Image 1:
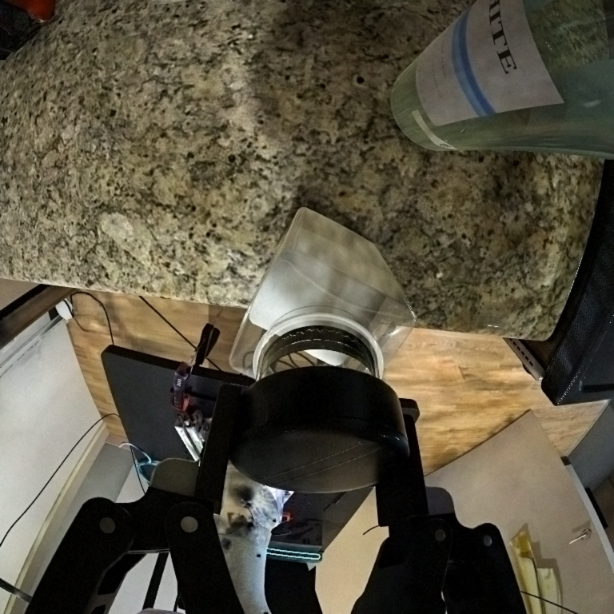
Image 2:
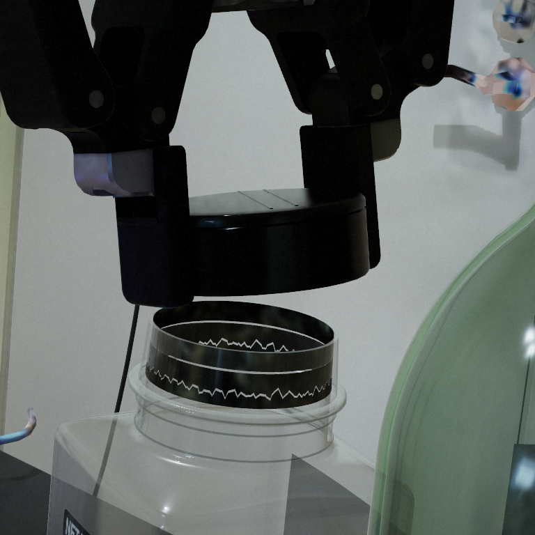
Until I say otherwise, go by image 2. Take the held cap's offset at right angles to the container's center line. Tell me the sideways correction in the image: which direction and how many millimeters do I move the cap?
Left, 3 mm

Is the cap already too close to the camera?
Yes

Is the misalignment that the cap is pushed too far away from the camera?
No

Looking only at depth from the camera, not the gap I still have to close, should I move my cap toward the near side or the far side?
Toward the far side.

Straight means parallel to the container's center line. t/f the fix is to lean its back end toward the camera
true

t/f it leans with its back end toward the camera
false

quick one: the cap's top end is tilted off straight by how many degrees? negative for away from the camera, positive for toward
-5°

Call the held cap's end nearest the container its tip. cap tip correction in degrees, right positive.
-10
